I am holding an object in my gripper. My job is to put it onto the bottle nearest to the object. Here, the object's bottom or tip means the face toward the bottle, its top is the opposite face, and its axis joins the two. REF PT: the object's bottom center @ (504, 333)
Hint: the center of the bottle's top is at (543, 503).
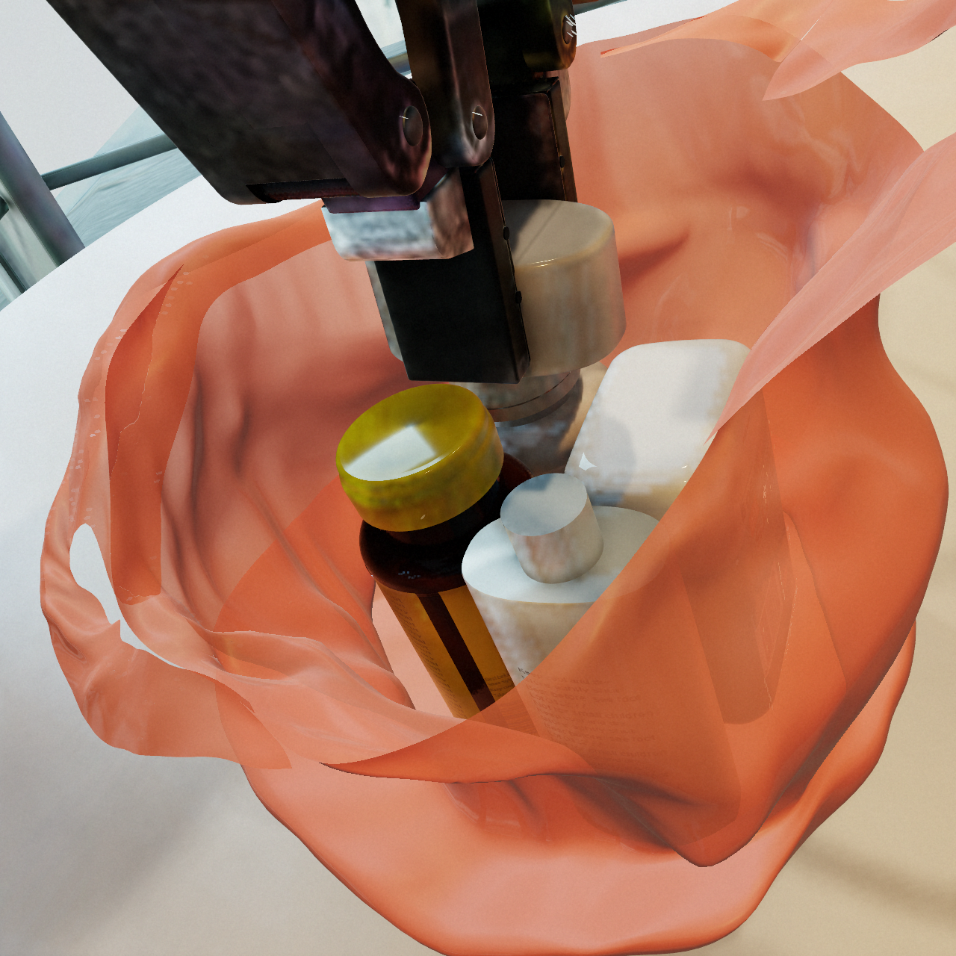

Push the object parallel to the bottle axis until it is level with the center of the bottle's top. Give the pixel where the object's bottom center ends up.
(554, 470)
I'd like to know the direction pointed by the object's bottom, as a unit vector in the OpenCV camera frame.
[0.20, 0.76, 0.62]
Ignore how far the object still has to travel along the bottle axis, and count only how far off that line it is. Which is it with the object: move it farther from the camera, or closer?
Move it closer to the camera, 9 mm.
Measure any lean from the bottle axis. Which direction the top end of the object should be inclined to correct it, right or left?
It should be inclined to the left.
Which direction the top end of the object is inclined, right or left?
It is inclined to the right.
